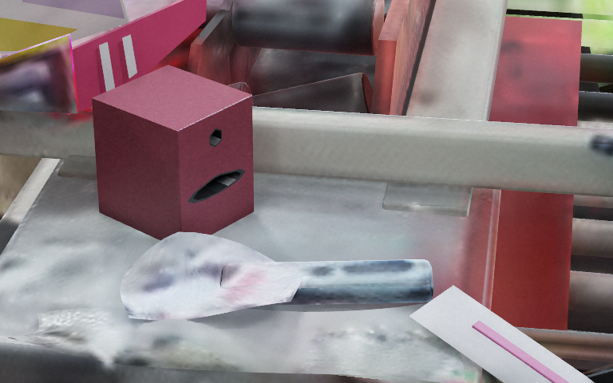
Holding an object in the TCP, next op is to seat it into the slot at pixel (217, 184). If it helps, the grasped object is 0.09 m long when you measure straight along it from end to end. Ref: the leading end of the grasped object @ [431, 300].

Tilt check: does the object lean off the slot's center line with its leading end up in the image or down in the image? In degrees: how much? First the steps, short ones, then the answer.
Leading end at [431, 300]
50 mm back along its center line: [532, 370]
If it were straight, that would be at [537, 344]
The difference has a component of 26.4 px down in the image
At about 2.62 px/mm, that's 26.4 / 2.62 = 10.1 mm
Its rear end leans asin(10.1 / 50) = 12° that way, so its leading end points up in the image
Answer: up, 12°
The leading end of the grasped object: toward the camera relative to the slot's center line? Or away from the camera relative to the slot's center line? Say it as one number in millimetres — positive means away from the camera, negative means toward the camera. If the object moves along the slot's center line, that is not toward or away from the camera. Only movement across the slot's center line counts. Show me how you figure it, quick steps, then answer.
Leading end at [431, 300], slot at [217, 184]
Gap along the axis ≈ 113.5 mm
Pushed straight in, it lands at [221, 212]
Its miss has a component of 14.2 px away from the camera
Scale that way ≈ 1.4 px/mm
Offset = 14.2 / 1.4 = 10.1 mm
Answer: 10.1
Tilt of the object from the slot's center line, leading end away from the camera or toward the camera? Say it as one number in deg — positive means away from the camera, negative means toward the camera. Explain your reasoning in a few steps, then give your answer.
If it were straight, the object would be seen about 61° from end-on
It's seen about 70° from end-on
Its rear end leans 70 - 61 = 9° away from the camera, so its leading end points toward the camera
Answer: -9
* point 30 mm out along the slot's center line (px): [269, 205]
